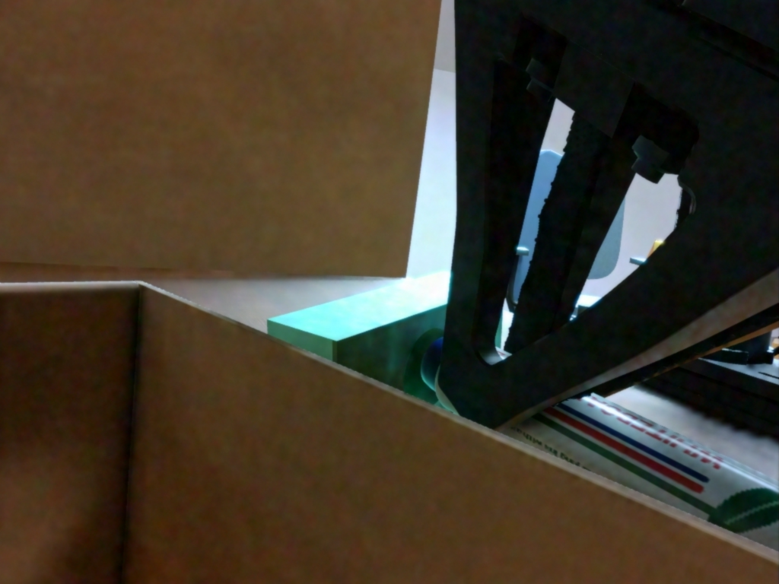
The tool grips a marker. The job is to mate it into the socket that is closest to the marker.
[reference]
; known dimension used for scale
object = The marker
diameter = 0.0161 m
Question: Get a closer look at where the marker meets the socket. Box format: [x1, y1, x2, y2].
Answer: [319, 124, 779, 584]
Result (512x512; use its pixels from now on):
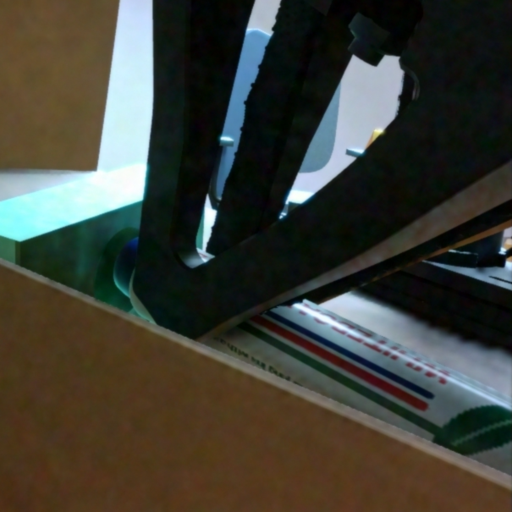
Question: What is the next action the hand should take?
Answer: Tilt the marker's rear end 9° toward the top of the picture and 9° away from the viewer, pivoting on its leading end. Move the marker 3 mm toward the bottom of the picture. Then guide it straight in.
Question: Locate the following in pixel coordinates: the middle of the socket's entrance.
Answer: (123, 273)
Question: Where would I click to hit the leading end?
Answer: (132, 262)
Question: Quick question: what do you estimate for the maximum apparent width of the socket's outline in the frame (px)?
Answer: 94 px
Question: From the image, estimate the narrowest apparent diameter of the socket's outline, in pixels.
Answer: 52 px
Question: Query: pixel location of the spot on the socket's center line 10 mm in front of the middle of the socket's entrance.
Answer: (165, 286)
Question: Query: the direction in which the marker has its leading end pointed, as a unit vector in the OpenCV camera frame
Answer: [-0.60, -0.27, 0.75]
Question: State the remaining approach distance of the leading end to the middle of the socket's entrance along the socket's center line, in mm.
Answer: 1 mm
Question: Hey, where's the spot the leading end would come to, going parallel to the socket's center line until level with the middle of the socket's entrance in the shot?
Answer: (127, 261)
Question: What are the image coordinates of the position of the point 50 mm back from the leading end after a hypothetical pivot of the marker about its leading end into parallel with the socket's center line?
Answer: (395, 340)
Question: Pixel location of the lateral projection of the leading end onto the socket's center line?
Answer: (129, 274)
